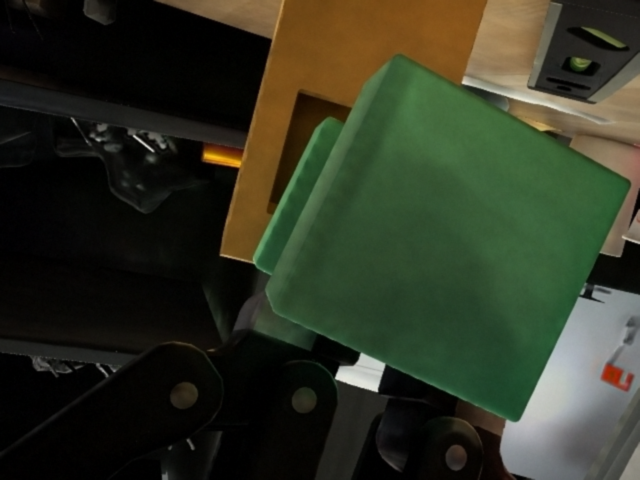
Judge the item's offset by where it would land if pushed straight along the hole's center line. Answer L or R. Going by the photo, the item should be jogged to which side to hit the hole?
R
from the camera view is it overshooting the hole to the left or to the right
to the left
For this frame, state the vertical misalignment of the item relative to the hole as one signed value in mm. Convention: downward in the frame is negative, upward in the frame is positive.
-11 mm
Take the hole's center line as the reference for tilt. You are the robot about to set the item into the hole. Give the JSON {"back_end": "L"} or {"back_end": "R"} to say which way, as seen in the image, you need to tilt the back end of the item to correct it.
{"back_end": "L"}
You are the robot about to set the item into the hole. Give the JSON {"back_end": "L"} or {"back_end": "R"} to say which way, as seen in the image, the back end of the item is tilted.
{"back_end": "R"}
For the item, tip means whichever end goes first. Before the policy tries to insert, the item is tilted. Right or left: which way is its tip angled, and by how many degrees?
Left, 2 degrees
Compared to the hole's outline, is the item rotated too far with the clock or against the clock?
with
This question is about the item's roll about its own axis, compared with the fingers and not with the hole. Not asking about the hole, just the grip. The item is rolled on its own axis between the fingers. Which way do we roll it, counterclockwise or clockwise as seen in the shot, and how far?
Counterclockwise, 2°
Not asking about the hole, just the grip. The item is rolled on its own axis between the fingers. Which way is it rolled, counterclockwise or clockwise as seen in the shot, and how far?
Clockwise, 2°
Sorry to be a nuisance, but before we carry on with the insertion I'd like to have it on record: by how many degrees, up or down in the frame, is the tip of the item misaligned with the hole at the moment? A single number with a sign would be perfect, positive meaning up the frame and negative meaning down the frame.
-9°
